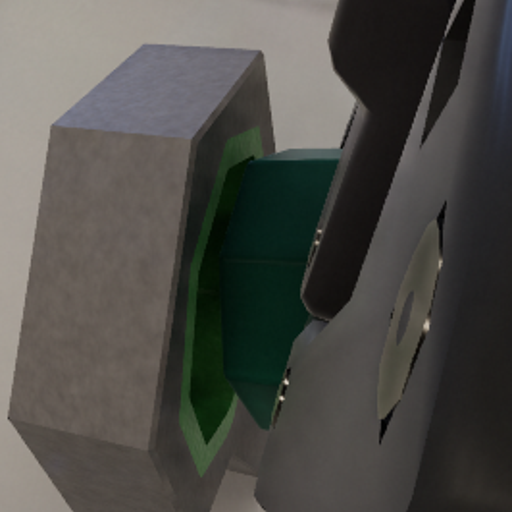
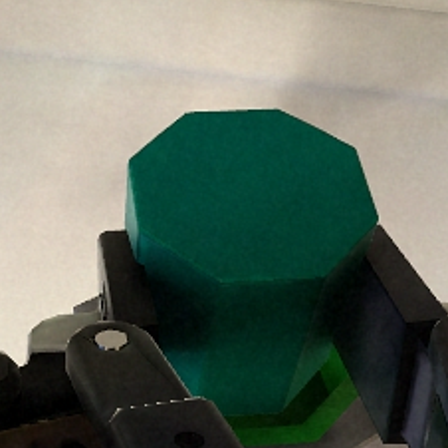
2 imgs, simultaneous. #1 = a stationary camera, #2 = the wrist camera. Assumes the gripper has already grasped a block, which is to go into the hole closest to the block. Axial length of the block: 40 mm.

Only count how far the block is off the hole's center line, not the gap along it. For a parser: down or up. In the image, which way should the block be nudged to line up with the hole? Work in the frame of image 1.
down
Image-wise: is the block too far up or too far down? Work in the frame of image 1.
Too far up
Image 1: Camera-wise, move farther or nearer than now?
Nearer
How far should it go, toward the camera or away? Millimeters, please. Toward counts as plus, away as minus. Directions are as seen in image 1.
+2.2 mm
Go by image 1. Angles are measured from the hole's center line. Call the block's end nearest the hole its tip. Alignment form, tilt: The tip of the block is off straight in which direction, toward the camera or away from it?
The tip is off straight by 11° away from the camera.
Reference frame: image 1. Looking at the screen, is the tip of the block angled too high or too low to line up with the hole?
Too low
